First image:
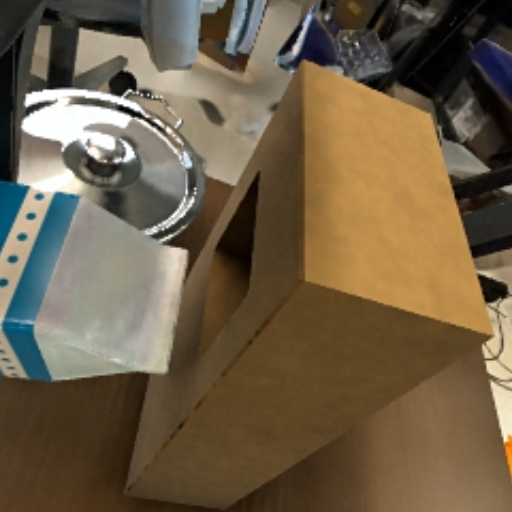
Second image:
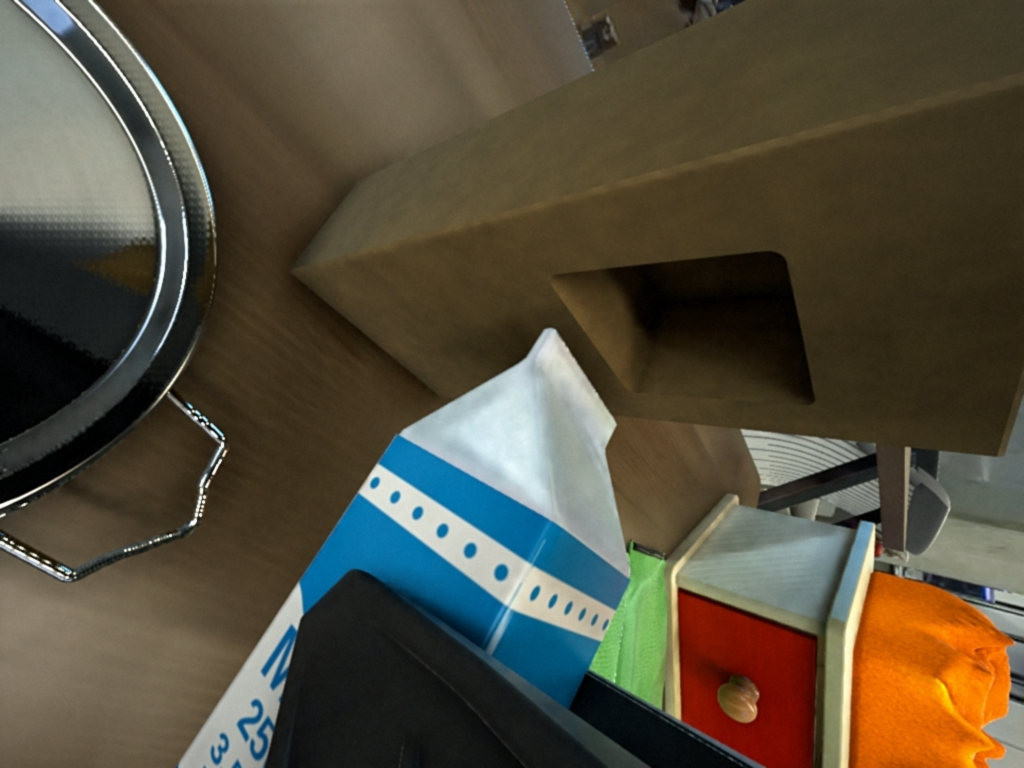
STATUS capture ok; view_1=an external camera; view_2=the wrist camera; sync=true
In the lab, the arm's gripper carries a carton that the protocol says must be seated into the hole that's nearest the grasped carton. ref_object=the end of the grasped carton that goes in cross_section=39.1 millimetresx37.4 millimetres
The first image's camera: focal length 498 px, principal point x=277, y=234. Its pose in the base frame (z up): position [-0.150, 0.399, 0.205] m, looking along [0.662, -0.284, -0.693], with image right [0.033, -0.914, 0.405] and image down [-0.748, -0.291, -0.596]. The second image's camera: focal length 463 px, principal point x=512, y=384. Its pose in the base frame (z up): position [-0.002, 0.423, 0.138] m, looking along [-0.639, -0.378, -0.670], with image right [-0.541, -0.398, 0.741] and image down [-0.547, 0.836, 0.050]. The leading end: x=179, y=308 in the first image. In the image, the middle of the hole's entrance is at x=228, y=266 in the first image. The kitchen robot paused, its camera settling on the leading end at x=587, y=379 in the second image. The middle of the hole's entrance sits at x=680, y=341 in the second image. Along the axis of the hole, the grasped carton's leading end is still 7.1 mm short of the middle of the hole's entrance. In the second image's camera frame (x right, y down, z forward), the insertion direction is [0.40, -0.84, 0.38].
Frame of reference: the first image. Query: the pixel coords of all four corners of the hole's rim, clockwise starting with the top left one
x=260, y=165, x=249, y=291, x=196, y=366, x=214, y=249
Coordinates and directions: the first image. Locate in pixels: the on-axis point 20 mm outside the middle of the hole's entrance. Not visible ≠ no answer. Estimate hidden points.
x=153, y=244
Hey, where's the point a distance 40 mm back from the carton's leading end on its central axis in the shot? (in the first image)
x=30, y=285
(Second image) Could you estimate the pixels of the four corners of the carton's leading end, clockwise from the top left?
x=544, y=325, x=557, y=328, x=619, y=421, x=608, y=417
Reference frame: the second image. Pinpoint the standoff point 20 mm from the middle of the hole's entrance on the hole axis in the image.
x=649, y=436
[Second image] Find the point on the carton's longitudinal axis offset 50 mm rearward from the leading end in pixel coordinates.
x=461, y=602
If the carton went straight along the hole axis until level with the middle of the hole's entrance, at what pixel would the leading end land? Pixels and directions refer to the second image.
x=597, y=352
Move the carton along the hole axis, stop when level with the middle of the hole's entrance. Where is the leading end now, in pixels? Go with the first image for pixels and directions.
x=203, y=314
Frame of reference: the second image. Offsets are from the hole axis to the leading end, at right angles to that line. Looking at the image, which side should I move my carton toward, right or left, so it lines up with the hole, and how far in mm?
Right, 14.4 mm
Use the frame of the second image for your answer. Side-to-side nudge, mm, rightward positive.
14.4 mm
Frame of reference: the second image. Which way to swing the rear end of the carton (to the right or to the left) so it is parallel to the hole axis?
Right
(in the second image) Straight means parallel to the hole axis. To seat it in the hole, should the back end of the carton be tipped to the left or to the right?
right
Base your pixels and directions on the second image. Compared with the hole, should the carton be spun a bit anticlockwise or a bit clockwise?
anticlockwise
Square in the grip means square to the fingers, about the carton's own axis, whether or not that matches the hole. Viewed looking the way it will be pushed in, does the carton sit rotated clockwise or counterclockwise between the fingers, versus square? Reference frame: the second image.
clockwise
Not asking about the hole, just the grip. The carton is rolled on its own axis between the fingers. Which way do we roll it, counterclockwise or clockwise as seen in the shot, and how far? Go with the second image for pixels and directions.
Counterclockwise, 7°
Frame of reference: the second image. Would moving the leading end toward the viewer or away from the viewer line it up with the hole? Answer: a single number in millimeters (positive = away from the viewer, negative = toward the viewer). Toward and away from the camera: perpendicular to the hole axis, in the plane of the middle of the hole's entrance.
-13.6
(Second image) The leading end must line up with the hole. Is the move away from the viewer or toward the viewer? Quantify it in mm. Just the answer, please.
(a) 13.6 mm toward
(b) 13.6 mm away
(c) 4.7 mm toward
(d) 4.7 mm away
a
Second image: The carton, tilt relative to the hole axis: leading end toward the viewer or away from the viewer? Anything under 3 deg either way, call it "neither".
Toward
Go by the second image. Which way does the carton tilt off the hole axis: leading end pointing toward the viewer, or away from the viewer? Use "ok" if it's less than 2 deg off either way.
Toward
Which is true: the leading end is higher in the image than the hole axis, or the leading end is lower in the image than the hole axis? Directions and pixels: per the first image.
Lower
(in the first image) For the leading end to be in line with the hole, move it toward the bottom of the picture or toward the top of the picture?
Up
